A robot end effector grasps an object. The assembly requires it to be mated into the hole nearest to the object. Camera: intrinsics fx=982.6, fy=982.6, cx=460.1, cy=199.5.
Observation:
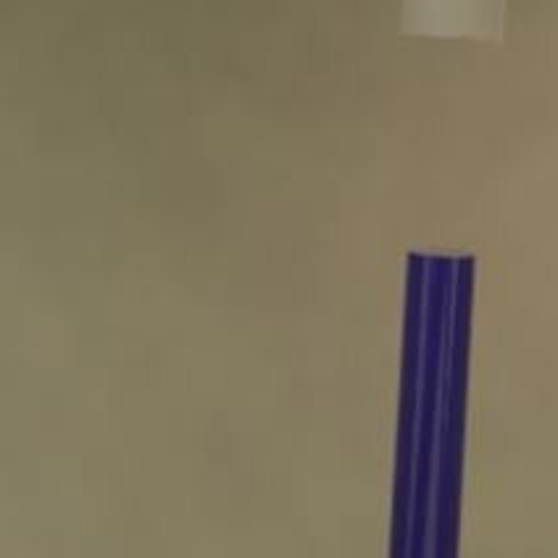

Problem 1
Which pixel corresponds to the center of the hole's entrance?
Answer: (451, 37)
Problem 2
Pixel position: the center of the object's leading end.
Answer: (441, 252)
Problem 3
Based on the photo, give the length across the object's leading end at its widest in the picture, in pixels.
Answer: 69 px
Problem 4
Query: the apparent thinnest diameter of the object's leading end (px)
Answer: 8 px
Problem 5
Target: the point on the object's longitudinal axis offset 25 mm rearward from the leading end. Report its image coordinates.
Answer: (425, 532)
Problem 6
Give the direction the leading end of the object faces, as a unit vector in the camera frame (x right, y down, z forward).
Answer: [0.06, -1.00, -0.06]
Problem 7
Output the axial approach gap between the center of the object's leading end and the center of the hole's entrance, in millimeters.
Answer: 18.5 mm
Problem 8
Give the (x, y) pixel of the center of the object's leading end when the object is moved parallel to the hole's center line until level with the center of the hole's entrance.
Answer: (452, 37)
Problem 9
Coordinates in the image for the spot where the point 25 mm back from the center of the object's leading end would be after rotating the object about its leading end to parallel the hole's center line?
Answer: (426, 520)
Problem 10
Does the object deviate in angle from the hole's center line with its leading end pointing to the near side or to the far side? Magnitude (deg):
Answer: Far side, 5°
